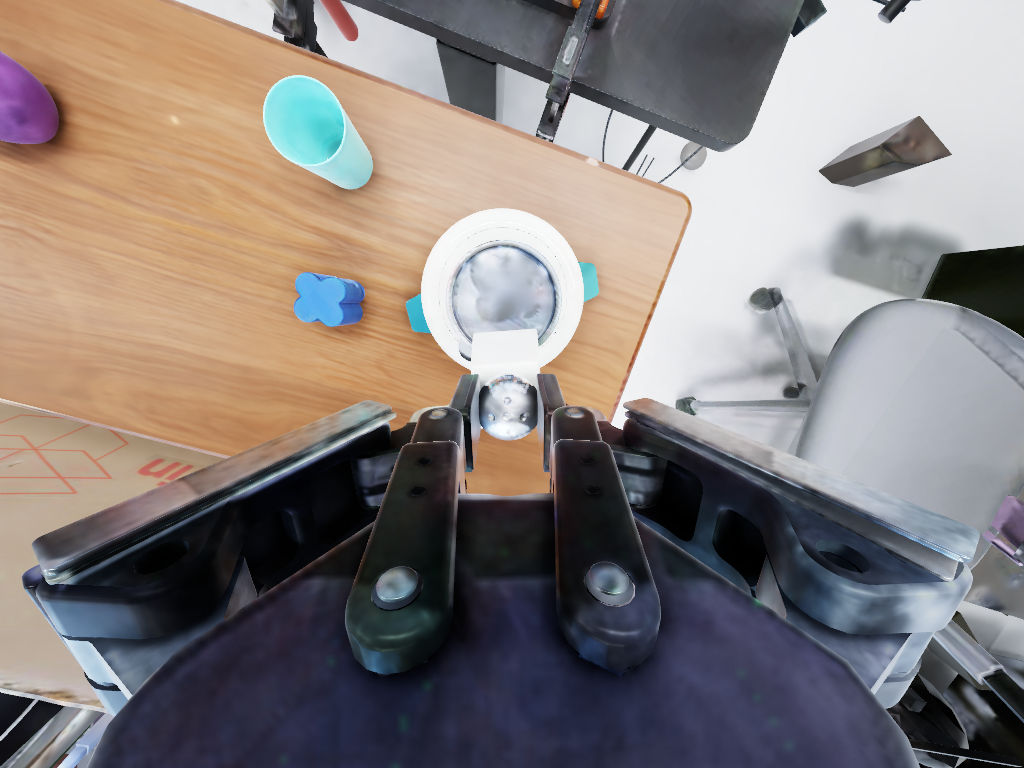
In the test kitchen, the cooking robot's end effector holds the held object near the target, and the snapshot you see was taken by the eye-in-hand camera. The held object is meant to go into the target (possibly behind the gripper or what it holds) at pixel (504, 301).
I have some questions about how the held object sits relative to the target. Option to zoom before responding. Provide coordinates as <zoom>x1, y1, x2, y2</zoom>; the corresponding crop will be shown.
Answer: <zoom>370, 170, 680, 480</zoom>
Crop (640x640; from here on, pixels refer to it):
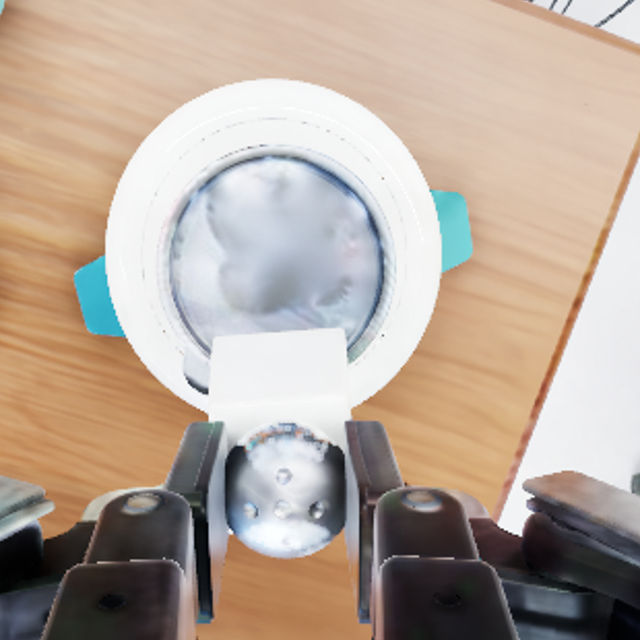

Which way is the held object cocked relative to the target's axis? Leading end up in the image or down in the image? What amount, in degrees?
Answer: up, 7°

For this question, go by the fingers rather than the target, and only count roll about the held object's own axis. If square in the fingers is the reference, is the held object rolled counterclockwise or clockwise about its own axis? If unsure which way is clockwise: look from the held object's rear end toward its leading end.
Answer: counterclockwise

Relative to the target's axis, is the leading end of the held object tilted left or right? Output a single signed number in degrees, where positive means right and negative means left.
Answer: 1

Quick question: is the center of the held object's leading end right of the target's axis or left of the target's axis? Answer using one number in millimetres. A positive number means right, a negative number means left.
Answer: 1.4

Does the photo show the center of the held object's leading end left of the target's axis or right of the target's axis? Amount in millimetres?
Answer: right, 1.4 mm

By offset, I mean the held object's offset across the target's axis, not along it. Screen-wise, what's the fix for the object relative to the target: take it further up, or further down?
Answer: Take it further up on the screen.

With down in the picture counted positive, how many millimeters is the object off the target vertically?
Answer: 32.8 mm
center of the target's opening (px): [277, 271]
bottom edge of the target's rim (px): [277, 378]
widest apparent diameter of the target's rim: 221 px
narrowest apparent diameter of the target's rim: 214 px
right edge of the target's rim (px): [384, 271]
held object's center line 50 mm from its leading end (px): [285, 458]
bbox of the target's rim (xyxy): [169, 157, 383, 378]
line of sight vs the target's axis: 1°
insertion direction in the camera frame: [-0.04, -0.22, 0.97]
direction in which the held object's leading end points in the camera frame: [-0.02, -0.33, 0.94]
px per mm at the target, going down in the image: 3.8

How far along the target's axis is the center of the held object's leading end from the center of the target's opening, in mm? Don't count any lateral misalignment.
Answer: Unclear from nearly end-on: roughly 0 to 11 mm. A look from the side would help.
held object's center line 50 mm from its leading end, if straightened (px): [290, 432]
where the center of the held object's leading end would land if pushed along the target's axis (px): [282, 392]
